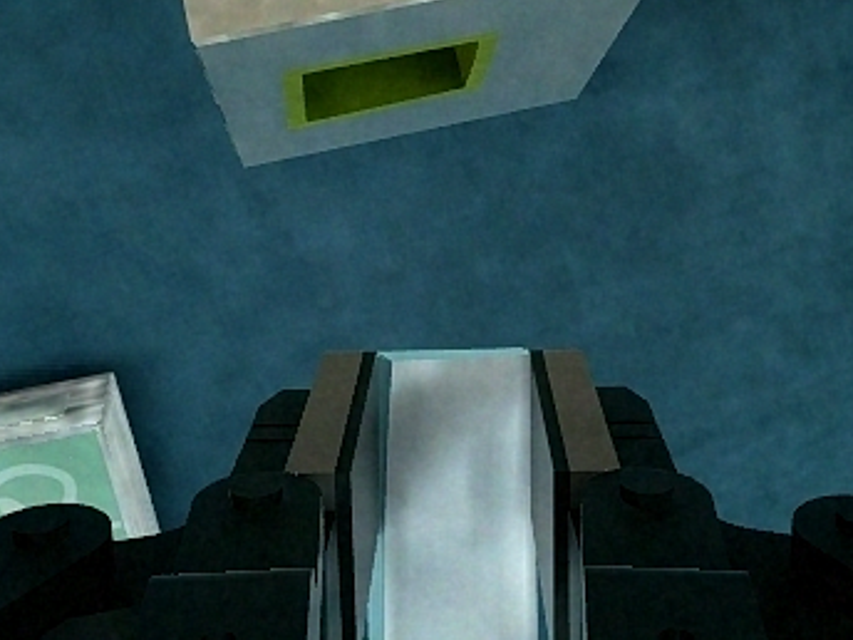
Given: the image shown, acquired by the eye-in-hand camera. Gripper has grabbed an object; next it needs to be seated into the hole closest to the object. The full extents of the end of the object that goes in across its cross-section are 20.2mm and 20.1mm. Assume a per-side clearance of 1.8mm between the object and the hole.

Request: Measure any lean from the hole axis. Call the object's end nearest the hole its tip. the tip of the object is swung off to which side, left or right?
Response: right
